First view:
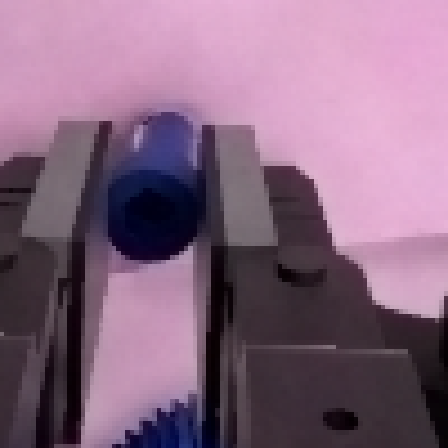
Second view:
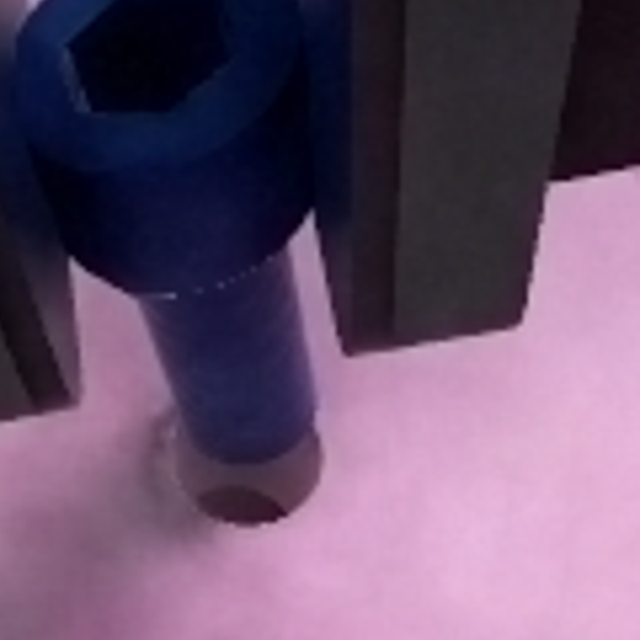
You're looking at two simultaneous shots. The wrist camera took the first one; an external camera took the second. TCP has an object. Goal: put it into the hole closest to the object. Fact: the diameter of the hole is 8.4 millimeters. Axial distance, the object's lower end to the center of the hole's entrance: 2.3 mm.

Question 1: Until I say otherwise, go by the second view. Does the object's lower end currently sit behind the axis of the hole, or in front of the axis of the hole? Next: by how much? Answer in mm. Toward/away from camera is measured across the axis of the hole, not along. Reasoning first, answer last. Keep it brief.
The second view: leading end at (250, 409), hole at (246, 455)
The first view: leading end at (169, 136), hole at (165, 139)
Let g be the gap along the axis, d the offset away from the second view's camera, and s the offset to the right in the second view
s ≈ -0.2 mm
In the second view it looks 2.6 mm out along the axis: 0.46 g + 0.89 d = 2.6
In the first view it looks -0.3 mm out along the axis: 0.47 g - 0.76 d + 0.46 s = -0.3
Solving: g = 2.3 mm, d = 1.7 mm
Answer: Behind, 1.7 mm
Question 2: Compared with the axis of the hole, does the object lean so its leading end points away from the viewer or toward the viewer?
Toward
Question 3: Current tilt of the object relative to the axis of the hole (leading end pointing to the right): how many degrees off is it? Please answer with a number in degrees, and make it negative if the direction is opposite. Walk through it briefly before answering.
Leading end at (250, 409)
20 mm back along its center line: (181, 165)
If it were straight, that would be at (284, 179)
The difference has a component of 105.2 px to the left
At about 23.21 px/mm, that's 105.2 / 23.21 = 4.5 mm
Its rear end leans asin(4.5 / 20) = 13° that way, so its leading end points to the right
Answer: 13
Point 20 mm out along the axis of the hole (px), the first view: (182, 210)
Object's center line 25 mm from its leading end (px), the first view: (151, 211)
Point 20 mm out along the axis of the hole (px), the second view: (278, 246)
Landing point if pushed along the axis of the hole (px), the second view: (247, 428)
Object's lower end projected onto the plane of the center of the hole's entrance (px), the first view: (167, 129)
